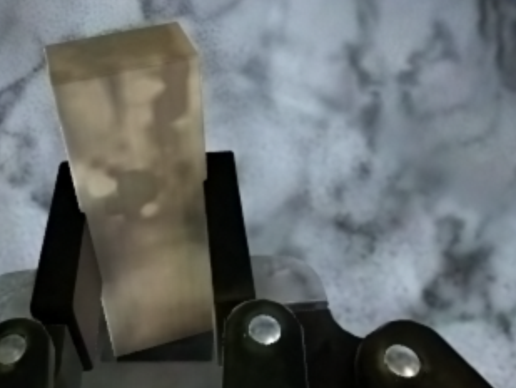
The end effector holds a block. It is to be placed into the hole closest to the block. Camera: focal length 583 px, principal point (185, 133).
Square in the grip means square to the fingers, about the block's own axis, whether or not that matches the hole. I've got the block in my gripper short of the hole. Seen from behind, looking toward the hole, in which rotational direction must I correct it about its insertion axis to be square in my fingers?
Clockwise
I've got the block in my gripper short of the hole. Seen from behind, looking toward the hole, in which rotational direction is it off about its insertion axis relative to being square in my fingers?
Counter-clockwise
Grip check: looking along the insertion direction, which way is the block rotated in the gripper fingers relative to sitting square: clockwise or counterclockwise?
Counterclockwise
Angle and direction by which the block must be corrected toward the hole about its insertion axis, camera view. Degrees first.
19° clockwise
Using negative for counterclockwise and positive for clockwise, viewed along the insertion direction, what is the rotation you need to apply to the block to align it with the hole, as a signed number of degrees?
+19°
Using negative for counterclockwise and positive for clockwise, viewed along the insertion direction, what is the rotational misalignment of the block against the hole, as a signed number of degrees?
-19°
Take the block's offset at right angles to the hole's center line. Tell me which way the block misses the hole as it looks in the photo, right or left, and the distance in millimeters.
Right, 1 millimeter
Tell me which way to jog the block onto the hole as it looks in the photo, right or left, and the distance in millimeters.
Left, 1 millimeter
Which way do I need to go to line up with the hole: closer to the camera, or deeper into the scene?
Closer to the camera.
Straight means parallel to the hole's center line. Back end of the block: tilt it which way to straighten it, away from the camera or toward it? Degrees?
Away from the camera, 5°
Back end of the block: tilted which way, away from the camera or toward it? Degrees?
Toward the camera, 5°
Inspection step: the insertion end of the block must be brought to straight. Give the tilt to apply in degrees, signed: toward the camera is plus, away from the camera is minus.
5°
